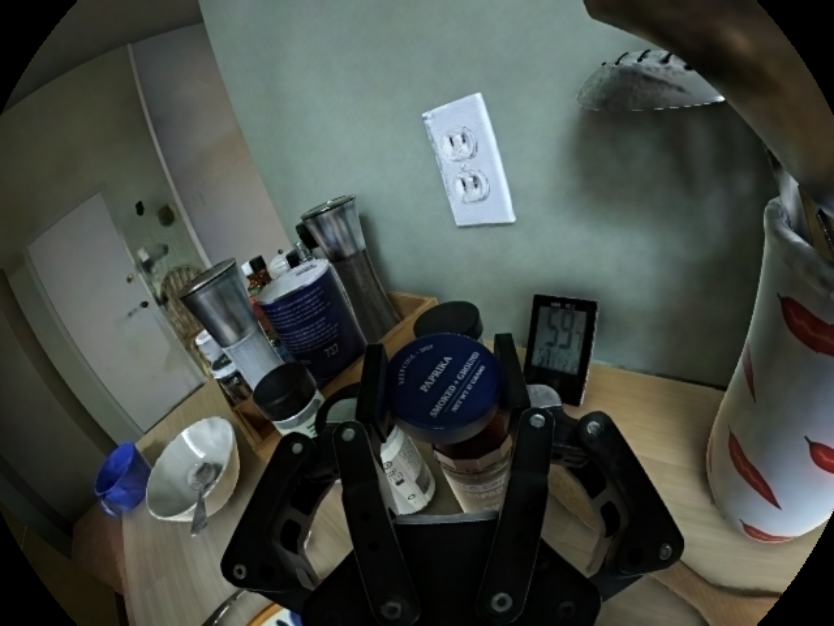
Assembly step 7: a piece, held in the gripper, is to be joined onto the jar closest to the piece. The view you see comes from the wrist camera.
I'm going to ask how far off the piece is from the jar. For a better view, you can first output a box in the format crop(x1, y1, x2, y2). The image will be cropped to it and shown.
crop(330, 280, 550, 500)
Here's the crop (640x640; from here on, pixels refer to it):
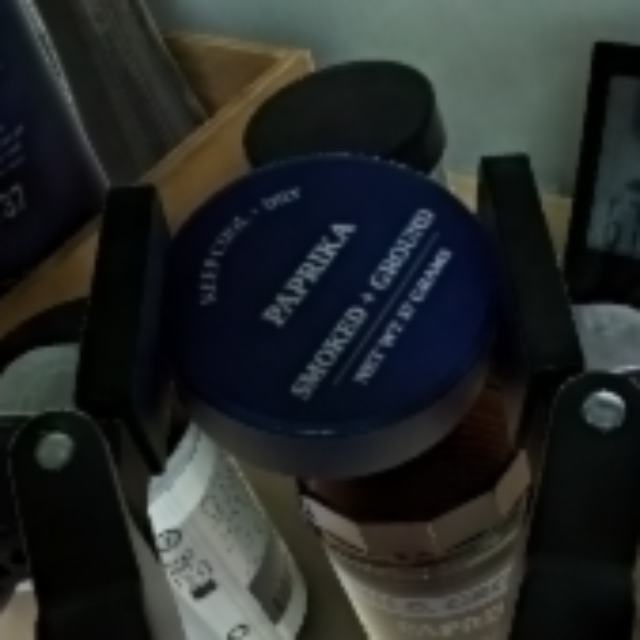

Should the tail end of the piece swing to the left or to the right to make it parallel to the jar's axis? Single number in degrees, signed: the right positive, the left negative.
-9

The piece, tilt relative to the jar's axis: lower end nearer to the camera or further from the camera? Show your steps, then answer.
If it were straight, the piece would be seen about 46° from end-on
It's seen about 33° from end-on
Its tail end leans 46 - 33 = 13° nearer to the camera, so its lower end points further from the camera
Final answer: further
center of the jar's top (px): (407, 415)
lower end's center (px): (329, 330)
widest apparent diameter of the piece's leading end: 327 px
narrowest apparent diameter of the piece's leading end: 273 px
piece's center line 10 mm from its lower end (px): (325, 291)
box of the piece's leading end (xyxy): [167, 206, 493, 479]
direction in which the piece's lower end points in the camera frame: [0.12, 0.74, 0.66]
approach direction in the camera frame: [0.31, 0.82, 0.48]
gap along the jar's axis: 24.3 mm
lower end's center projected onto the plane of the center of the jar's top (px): (366, 425)
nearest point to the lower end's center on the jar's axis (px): (374, 318)
